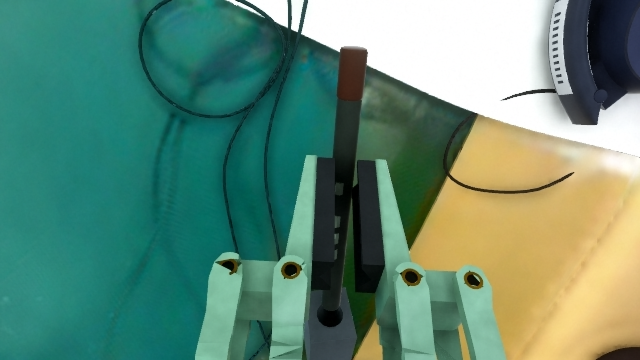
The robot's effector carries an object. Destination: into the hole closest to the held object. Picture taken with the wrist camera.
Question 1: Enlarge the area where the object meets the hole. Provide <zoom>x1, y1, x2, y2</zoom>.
<zoom>270, 220, 390, 340</zoom>
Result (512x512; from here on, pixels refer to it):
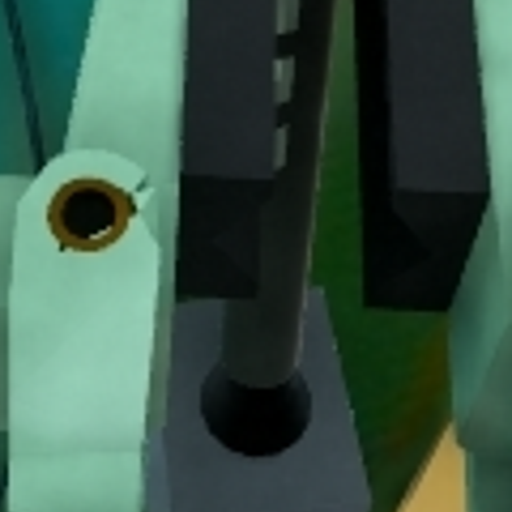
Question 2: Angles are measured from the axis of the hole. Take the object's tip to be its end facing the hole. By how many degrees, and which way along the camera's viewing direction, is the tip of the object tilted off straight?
16° toward the camera
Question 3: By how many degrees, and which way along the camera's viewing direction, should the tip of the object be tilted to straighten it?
16° away from the camera
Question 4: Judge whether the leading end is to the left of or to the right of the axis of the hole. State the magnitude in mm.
Left, 0.4 mm
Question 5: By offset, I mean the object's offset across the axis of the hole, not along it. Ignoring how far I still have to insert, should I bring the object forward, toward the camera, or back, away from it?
I should bring it back.
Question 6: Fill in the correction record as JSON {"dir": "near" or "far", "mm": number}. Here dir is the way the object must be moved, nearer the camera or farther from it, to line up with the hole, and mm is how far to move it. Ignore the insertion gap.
{"dir": "far", "mm": 1.6}
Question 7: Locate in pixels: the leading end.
[258, 362]
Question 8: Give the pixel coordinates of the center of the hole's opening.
[255, 402]
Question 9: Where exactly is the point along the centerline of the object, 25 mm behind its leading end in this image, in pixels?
[272, 212]
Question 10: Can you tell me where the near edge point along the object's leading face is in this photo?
[253, 393]
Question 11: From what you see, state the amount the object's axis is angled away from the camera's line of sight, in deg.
45°
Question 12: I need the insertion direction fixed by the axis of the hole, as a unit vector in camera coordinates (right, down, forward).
[-0.05, 0.72, 0.69]
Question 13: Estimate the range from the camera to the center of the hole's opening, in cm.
23.1 cm
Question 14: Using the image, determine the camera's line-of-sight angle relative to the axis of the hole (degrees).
27°
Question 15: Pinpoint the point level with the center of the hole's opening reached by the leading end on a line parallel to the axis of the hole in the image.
[251, 412]
